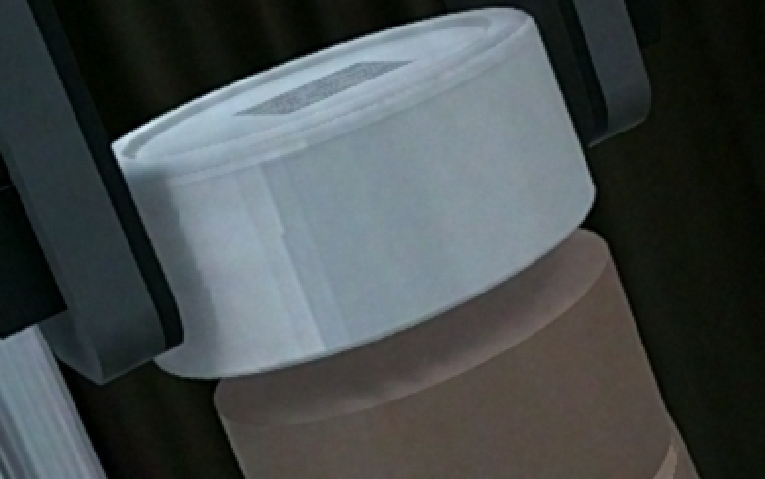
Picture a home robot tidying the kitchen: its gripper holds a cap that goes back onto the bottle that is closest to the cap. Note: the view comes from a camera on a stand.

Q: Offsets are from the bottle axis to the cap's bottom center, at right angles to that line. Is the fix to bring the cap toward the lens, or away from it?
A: Toward the lens, 2.9 mm.
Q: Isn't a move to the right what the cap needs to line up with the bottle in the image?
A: Yes
